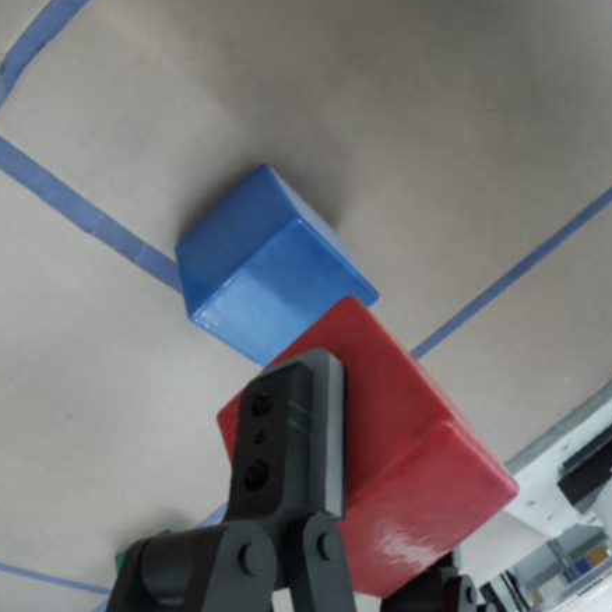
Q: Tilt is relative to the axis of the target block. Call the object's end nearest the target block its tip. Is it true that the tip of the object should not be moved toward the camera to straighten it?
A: No
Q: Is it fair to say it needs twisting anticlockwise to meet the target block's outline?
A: Yes
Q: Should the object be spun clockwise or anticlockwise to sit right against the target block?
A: anticlockwise
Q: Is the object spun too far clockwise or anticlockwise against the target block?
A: clockwise
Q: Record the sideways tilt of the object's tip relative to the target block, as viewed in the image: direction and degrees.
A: Left, 4°
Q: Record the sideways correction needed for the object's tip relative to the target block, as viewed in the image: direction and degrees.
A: Right, 4°
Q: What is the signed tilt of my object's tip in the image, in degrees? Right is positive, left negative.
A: -4°
